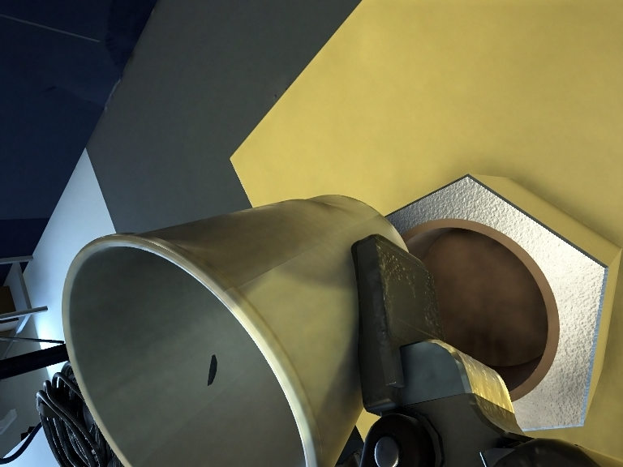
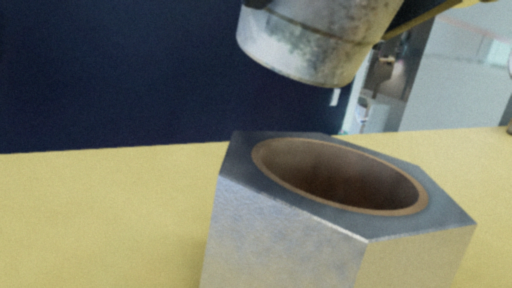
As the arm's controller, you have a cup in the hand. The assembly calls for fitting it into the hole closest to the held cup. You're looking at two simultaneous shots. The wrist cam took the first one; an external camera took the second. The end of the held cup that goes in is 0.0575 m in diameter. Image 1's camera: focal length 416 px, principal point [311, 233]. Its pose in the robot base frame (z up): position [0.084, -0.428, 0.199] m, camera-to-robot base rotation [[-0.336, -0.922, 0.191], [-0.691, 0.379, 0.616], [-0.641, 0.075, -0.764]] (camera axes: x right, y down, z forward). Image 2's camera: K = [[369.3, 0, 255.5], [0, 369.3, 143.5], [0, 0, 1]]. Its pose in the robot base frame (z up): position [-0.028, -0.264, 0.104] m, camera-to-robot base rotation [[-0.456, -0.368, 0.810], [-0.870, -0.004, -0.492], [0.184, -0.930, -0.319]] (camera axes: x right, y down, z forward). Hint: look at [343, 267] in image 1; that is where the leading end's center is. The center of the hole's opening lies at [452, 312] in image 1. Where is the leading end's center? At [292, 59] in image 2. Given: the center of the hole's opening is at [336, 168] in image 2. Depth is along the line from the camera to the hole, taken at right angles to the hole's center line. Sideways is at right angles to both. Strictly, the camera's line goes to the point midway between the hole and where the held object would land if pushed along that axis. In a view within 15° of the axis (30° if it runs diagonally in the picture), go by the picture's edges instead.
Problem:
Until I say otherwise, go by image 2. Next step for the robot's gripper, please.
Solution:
Swing the cup's tail end 10.4° left and 10.2° to the far side, pivoting on its leading end. Shift the cup 26.5 mm right and 12.9 mm to the near side. Then slide it straight in.
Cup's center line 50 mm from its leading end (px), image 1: [243, 346]
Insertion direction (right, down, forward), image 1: [0.64, -0.07, 0.76]
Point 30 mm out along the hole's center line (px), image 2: [357, 92]
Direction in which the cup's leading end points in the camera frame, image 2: [-0.32, 0.81, 0.50]
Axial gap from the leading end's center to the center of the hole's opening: 35.6 mm
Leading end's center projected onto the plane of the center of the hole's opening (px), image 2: [274, 143]
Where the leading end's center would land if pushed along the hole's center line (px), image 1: [396, 254]
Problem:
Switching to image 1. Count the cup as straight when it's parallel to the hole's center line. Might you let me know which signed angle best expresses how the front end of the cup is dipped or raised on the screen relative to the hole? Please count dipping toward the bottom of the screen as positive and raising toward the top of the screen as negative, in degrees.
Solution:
-14.5°
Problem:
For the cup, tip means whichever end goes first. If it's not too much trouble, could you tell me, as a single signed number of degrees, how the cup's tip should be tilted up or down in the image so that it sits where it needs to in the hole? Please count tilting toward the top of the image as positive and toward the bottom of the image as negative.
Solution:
-14.5°
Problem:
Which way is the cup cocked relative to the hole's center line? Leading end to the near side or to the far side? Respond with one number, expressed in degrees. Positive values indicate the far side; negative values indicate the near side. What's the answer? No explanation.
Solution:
1.5
